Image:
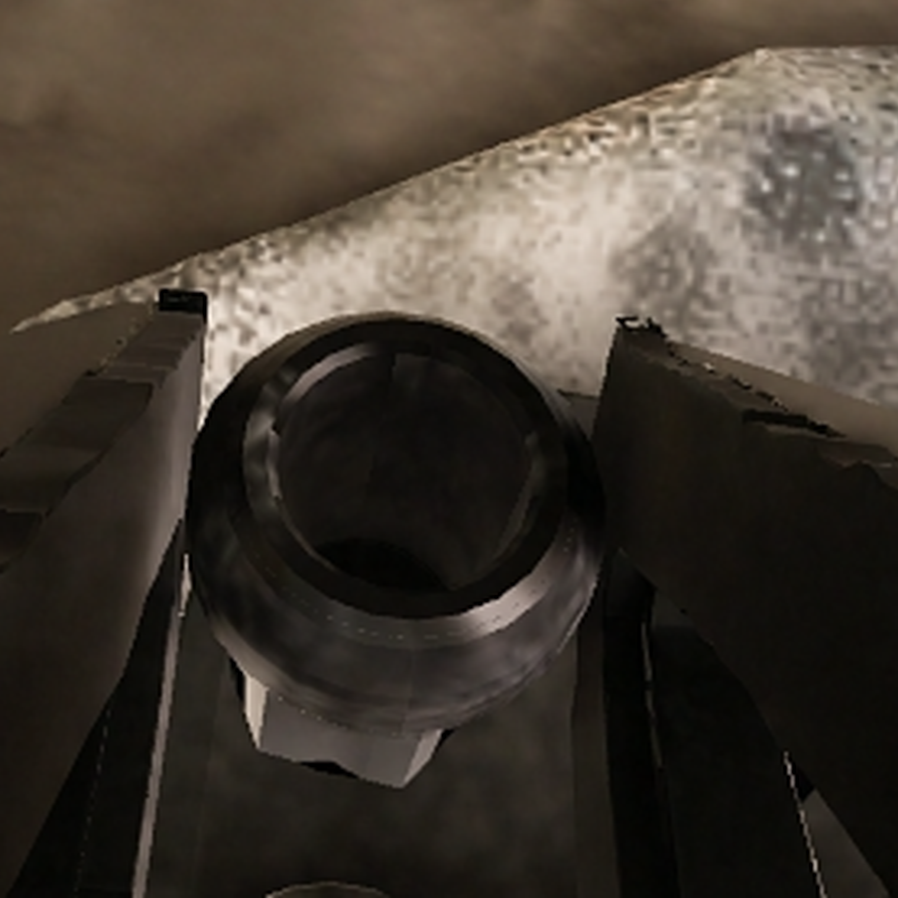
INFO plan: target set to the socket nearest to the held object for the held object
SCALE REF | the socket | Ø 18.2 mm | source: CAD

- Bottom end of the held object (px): (355, 651)
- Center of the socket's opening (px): (354, 644)
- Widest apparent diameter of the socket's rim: 261 px
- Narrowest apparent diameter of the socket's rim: 252 px
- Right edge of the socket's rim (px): (483, 644)
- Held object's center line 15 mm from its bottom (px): (379, 562)
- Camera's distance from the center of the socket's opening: 14.5 cm

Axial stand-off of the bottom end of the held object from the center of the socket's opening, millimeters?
Can't tell exactly from nearly end-on: probably 15 to 31 mm. A look from the side would settle it.
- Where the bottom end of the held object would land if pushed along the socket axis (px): (348, 682)

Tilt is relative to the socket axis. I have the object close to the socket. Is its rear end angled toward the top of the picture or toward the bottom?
Top

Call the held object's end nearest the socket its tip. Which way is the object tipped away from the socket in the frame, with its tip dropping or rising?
dropping

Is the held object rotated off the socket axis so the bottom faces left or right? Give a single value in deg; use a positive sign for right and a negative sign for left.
-4

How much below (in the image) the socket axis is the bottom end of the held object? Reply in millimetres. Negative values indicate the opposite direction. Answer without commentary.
2.6

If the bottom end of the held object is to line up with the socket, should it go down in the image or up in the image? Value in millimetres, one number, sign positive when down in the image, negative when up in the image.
-2.6

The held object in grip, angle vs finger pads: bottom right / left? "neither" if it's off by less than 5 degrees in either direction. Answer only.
neither
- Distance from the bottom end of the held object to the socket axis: 2.7 mm
